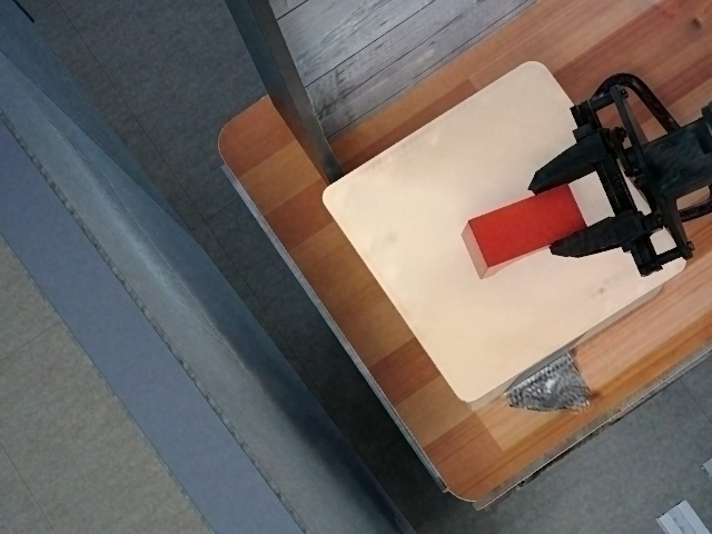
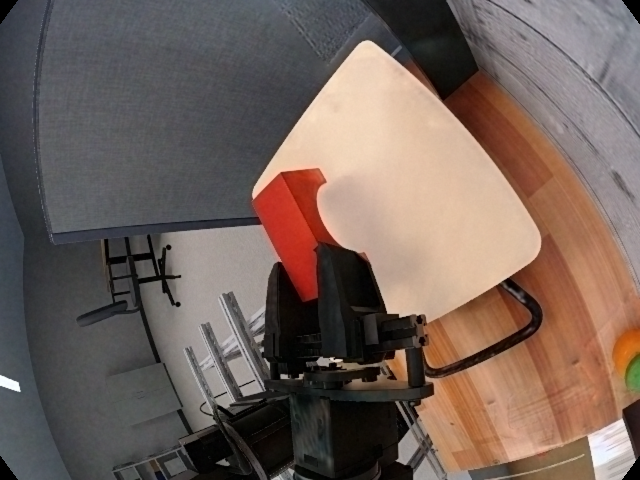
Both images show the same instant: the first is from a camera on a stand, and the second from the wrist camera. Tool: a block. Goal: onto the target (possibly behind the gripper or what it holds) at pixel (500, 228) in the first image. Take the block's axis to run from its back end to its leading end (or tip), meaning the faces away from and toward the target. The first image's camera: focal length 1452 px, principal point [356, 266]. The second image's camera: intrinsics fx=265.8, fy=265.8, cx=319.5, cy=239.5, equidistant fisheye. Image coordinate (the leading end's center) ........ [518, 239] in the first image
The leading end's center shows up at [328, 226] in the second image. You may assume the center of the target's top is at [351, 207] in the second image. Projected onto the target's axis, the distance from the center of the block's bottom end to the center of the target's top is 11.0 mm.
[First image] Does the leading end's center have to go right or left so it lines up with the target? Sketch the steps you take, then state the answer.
Leading end at [518, 239], target at [500, 228]
Gap along the axis ≈ 11.0 mm
Pushed straight on, it lands at [518, 242]
Its miss has a component of 17.5 px right
Scale that way ≈ 1.76 px/mm
Offset = 17.5 / 1.76 = 9.9 mm
Answer: left
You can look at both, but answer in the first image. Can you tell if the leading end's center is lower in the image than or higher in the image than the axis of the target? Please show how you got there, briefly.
Leading end at [518, 239], target at [500, 228]
Gap along the axis ≈ 11.0 mm
Pushed straight on, it lands at [518, 242]
Its miss has a component of 15.1 px down in the image
Scale that way ≈ 1.71 px/mm
Offset = 15.1 / 1.71 = 8.8 mm
Answer: lower
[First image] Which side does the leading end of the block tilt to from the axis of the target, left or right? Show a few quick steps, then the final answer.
Leading end at [518, 239]
30 mm back along its center line: [529, 224]
If it were straight, that would be at [519, 227]
The difference has a component of 10.1 px right
At about 1.85 px/mm, that's 10.1 / 1.85 = 5.5 mm
Its back end leans asin(5.5 / 30) = 11° that way, so its leading end points left
Answer: left
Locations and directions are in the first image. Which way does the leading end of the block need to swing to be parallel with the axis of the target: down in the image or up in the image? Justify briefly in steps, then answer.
Leading end at [518, 239]
30 mm back along its center line: [529, 224]
If it were straight, that would be at [519, 227]
The difference has a component of 3.2 px up in the image
At about 1.8 px/mm, that's 3.2 / 1.8 = 1.8 mm
Its back end leans asin(1.8 / 30) = 3° that way, so its leading end points down in the image
Answer: up
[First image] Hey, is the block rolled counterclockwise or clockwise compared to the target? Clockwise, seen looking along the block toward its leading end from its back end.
clockwise
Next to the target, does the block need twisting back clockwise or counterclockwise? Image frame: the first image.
counterclockwise
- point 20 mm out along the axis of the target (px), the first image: [500, 220]
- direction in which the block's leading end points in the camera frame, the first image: [-0.08, 0.24, 0.97]
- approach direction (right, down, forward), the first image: [0.10, 0.18, 0.98]
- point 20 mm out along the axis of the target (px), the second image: [328, 207]
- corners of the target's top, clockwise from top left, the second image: [365, 35], [554, 256], [331, 364], [247, 189]
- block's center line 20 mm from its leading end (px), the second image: [305, 236]
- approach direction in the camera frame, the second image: [0.67, -0.10, 0.74]
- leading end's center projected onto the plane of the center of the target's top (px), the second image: [340, 225]
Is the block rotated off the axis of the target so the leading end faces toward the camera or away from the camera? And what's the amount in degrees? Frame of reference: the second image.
4 degrees away
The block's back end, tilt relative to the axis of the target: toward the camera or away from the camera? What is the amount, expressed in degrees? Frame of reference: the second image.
4 degrees toward
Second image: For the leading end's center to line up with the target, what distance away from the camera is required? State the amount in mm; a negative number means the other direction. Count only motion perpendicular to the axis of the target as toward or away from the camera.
-8.6
